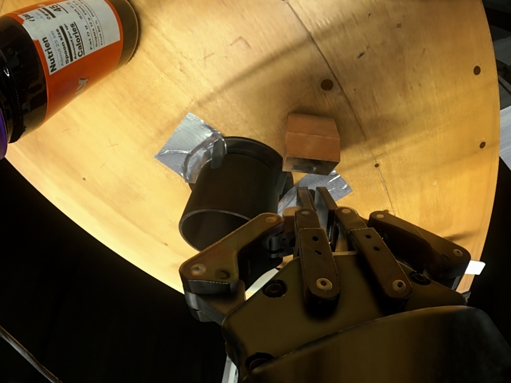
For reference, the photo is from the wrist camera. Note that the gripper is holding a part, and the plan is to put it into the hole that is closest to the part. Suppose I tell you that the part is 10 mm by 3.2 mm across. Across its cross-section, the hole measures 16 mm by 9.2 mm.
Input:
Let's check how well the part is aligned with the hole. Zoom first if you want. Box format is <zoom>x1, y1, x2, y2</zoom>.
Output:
<zoom>270, 120, 370, 220</zoom>
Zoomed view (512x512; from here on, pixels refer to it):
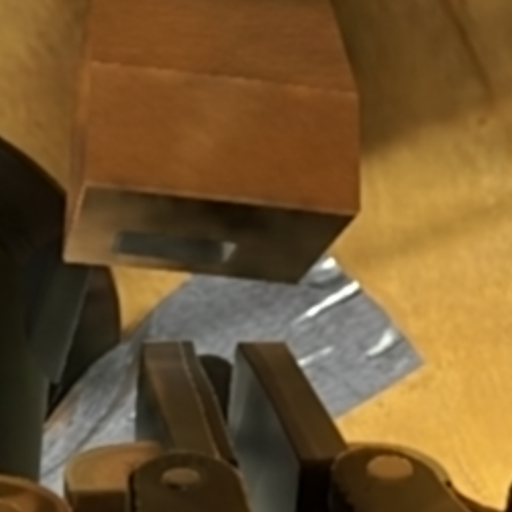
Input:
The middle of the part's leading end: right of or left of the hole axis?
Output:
Right
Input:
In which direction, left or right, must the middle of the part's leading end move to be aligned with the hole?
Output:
Left
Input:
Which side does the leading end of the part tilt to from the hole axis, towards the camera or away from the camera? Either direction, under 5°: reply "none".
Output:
none
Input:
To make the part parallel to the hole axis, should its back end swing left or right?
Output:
Left
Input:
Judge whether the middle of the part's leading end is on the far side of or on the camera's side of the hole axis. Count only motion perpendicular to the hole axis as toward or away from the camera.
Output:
Far side
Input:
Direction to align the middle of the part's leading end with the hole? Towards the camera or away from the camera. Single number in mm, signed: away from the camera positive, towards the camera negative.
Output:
-5.7
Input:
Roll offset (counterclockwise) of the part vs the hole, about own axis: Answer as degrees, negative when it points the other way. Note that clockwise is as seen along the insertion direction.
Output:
11.5
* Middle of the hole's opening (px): (175, 248)
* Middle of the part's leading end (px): (203, 356)
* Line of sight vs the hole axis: 70.4°
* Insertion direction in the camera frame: [0.10, -0.97, 0.23]
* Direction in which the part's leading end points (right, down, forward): [0.01, -0.96, 0.27]
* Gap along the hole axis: 14.0 mm
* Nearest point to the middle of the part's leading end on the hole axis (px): (171, 344)
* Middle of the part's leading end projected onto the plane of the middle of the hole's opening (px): (207, 263)
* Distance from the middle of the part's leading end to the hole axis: 7.3 mm
